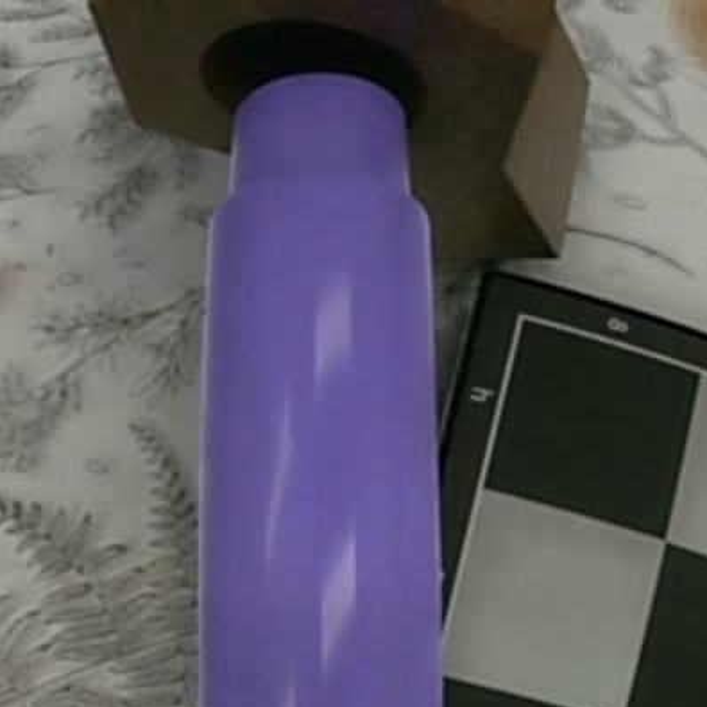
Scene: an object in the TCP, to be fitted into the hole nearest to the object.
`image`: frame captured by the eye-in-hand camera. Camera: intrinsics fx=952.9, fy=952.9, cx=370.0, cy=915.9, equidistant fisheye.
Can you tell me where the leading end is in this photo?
[319, 115]
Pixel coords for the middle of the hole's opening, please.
[313, 86]
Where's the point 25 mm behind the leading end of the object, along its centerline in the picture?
[318, 250]
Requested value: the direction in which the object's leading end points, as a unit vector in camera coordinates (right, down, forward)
[-0.01, -0.97, -0.23]
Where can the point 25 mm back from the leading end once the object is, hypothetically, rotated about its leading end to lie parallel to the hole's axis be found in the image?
[285, 251]
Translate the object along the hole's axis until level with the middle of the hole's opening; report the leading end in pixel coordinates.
[328, 84]
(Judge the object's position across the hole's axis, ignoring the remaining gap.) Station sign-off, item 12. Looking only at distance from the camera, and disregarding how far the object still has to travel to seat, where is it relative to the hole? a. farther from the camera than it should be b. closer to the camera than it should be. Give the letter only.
b
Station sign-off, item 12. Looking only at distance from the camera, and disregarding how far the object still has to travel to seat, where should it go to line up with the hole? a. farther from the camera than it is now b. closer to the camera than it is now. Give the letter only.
a
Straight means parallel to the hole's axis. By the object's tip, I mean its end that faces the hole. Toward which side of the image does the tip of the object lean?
Left
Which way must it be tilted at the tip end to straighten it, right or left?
right
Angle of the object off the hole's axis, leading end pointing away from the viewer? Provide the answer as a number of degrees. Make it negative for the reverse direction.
+3
